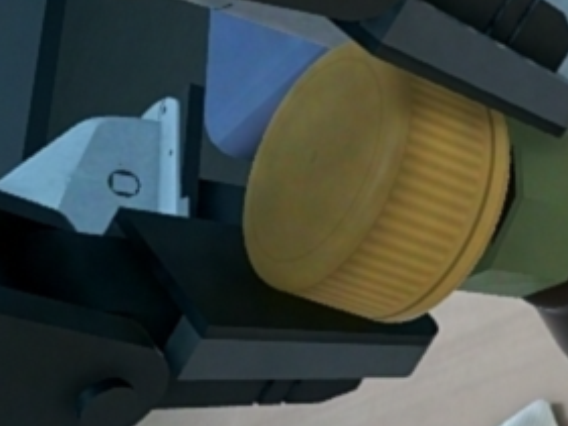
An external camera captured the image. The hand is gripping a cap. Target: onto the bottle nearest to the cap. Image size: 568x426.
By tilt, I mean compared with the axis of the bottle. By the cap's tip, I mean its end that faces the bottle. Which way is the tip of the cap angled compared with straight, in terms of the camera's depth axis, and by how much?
Away from the camera, 3°
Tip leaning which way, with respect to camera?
Away from the camera.
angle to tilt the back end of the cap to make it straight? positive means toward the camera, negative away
-3°
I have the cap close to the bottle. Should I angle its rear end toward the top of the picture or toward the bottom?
Bottom
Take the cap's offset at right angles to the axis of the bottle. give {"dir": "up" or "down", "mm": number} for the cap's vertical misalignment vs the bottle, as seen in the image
{"dir": "down", "mm": 2.3}
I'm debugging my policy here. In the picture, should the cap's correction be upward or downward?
Upward
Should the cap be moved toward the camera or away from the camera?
away from the camera
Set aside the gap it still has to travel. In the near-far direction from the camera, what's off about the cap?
It's too near the camera.
